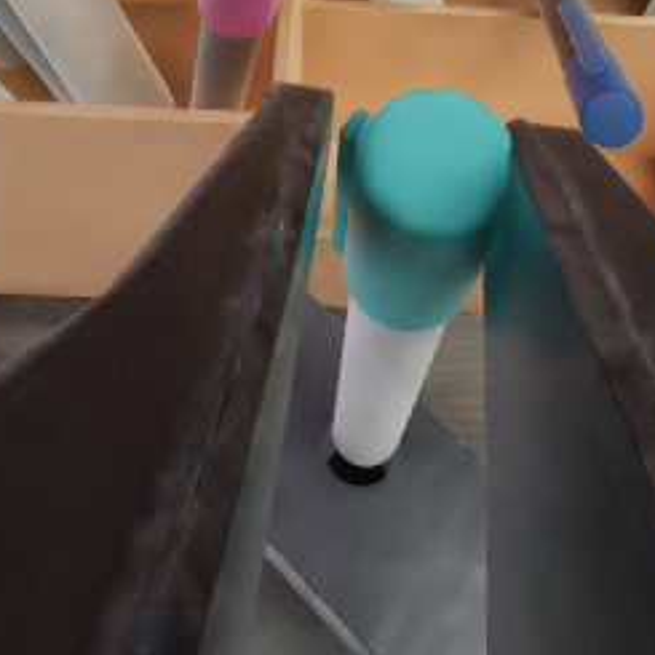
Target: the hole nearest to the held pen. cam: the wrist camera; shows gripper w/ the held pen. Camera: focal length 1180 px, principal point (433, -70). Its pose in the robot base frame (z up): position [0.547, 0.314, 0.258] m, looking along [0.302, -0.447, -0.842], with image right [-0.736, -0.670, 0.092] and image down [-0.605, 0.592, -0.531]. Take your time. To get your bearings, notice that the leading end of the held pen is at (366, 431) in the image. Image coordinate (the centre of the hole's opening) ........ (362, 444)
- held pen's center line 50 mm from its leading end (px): (387, 349)
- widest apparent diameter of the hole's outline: 82 px
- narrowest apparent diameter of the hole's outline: 76 px
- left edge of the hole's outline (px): (324, 443)
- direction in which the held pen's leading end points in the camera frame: [-0.10, 0.54, 0.84]
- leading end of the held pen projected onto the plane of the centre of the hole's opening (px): (366, 432)
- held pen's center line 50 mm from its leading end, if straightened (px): (386, 353)
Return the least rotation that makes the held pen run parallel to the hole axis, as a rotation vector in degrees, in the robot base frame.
[-1, 0, 0]
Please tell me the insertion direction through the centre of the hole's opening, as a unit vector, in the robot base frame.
[0.00, 0.00, -1.00]
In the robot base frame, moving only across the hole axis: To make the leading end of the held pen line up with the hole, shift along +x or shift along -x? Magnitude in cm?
-x, 0.1 cm
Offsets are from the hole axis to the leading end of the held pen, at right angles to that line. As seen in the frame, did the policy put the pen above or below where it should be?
Above
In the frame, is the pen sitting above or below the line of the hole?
Above
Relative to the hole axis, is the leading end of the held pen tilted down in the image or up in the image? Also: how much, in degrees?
down, 0.6 deg
